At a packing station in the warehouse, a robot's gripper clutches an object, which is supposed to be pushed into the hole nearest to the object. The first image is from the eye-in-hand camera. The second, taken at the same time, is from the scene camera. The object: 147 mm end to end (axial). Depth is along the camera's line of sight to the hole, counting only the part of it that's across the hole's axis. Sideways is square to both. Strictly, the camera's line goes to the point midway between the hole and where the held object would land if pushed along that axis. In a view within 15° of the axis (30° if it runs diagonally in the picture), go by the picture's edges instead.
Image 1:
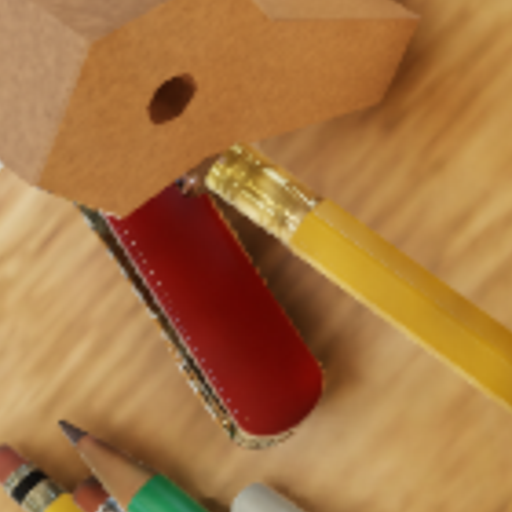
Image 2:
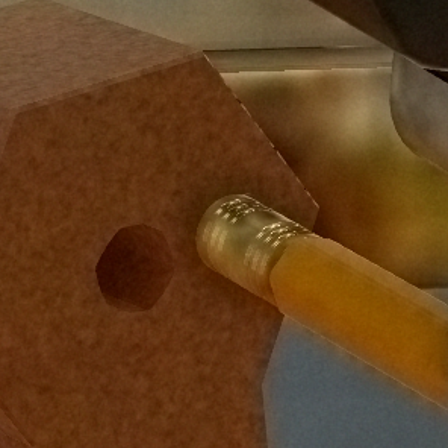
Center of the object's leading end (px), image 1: (227, 163)
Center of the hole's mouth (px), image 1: (172, 98)
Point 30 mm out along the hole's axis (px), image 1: (337, 216)
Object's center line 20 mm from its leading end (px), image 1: (351, 254)
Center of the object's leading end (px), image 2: (231, 231)
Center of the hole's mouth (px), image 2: (135, 268)
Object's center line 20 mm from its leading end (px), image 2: (346, 297)
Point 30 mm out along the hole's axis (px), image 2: (315, 338)
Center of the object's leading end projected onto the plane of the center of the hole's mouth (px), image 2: (135, 195)
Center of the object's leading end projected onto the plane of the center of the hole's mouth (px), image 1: (137, 98)
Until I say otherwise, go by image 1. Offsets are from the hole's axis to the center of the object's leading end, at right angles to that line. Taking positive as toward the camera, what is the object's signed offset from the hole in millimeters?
+6.3 mm
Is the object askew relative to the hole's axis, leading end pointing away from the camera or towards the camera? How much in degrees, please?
6 degrees towards
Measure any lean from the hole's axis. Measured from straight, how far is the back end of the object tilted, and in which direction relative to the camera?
6°, away from the camera
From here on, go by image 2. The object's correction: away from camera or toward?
Away from the camera.
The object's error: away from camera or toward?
Toward the camera.
